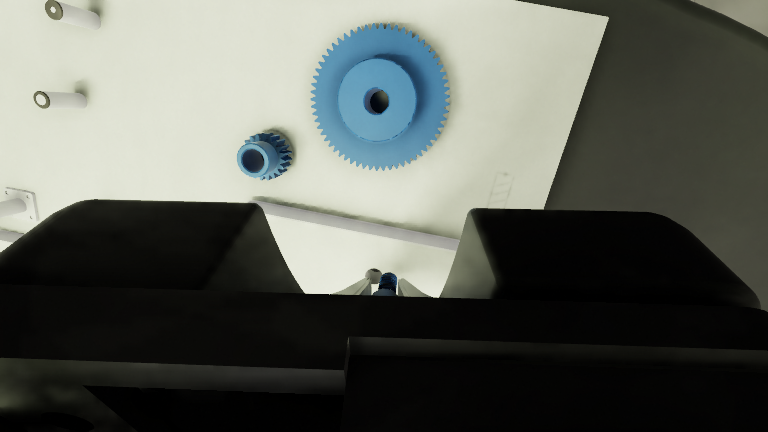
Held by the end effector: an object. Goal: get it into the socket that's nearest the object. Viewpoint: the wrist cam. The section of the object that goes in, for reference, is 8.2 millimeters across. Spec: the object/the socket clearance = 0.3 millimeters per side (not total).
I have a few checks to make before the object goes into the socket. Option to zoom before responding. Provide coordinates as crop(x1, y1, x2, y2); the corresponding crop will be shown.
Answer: crop(340, 220, 440, 320)
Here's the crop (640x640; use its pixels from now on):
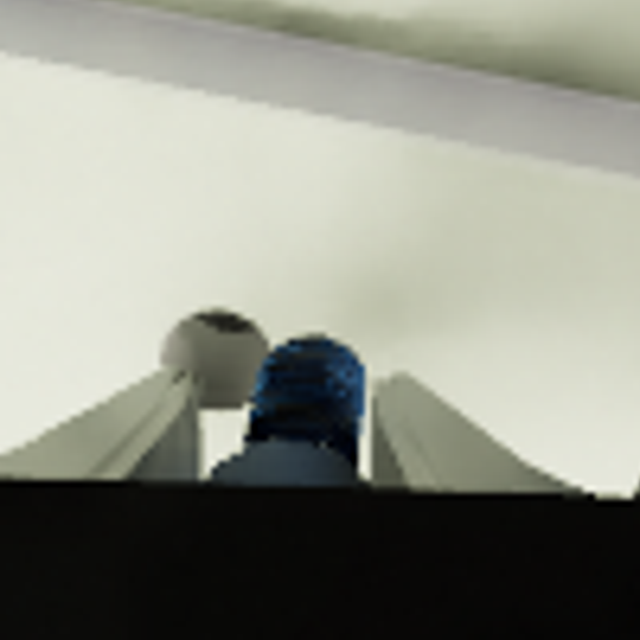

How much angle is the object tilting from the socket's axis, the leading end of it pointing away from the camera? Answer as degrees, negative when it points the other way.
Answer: 0

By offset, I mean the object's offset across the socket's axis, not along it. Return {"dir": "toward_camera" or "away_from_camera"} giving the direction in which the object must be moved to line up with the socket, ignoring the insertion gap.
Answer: {"dir": "away_from_camera"}

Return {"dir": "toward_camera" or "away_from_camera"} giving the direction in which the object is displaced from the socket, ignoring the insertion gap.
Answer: {"dir": "toward_camera"}
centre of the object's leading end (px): [313, 380]
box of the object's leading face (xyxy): [258, 330, 368, 429]
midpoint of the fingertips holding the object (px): [277, 421]
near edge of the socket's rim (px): [225, 311]
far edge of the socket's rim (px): [208, 410]
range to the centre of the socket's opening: 17.3 cm
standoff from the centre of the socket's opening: 0.87 cm
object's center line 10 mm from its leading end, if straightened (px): [303, 448]
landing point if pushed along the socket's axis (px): [320, 327]
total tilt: 1 deg
